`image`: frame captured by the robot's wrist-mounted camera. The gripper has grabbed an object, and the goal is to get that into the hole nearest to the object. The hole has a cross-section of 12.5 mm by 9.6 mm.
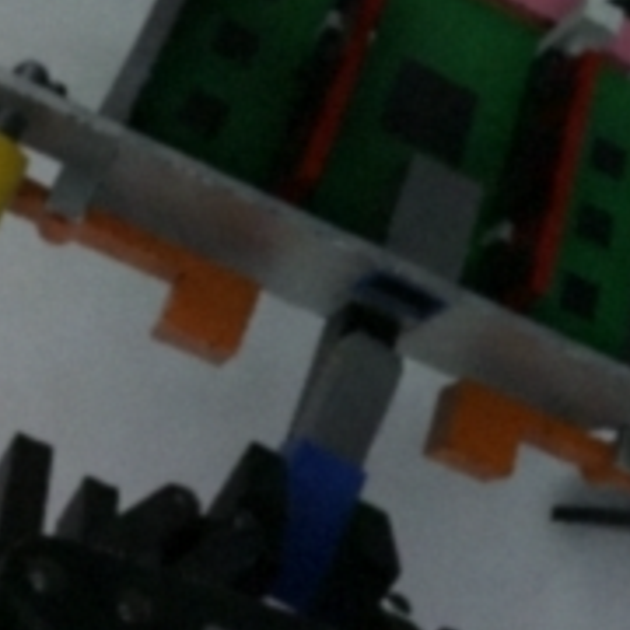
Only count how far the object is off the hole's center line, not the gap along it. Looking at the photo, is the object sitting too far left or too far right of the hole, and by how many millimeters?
Too far left, 2.0 mm
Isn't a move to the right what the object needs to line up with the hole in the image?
Yes
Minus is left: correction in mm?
2.0 mm
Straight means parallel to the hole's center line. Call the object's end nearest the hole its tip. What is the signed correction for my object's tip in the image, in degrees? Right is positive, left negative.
-6°
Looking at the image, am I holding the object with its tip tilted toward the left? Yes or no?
No
